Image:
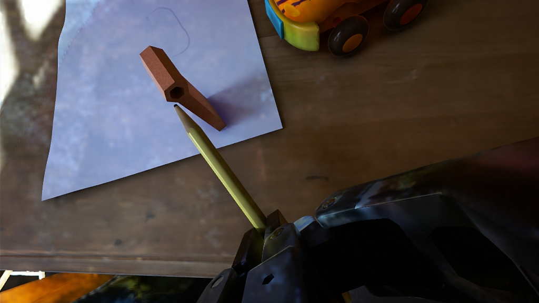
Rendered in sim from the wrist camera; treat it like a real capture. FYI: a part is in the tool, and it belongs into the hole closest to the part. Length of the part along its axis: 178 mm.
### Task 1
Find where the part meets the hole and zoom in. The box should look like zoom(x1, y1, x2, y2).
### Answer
zoom(120, 60, 220, 160)
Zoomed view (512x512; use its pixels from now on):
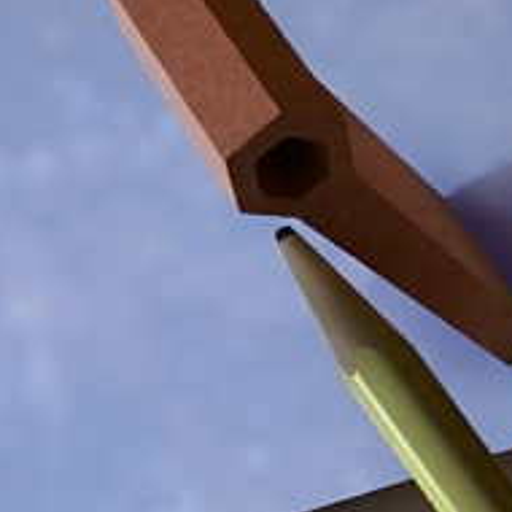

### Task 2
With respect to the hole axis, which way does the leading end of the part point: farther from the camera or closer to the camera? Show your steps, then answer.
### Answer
If it were straight, the part would be seen about 47° from end-on
It's seen about 66° from end-on
Its back end leans 66 - 47 = 19° farther from the camera, so its leading end points closer to the camera
Answer: closer

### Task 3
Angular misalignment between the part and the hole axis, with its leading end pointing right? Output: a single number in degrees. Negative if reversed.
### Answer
-2

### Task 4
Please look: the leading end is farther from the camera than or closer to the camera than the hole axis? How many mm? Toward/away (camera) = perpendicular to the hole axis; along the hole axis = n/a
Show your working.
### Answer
Leading end at [280, 228], hole at [293, 168]
Gap along the axis ≈ 9.5 mm
Pushed straight in, it lands at [240, 167]
Its miss has a component of 26.6 px closer to the camera
Scale that way ≈ 7.54 px/mm
Offset = 26.6 / 7.54 = 3.5 mm
Answer: closer, 3.5 mm
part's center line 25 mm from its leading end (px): [426, 429]
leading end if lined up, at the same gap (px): [333, 227]
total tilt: 19 deg
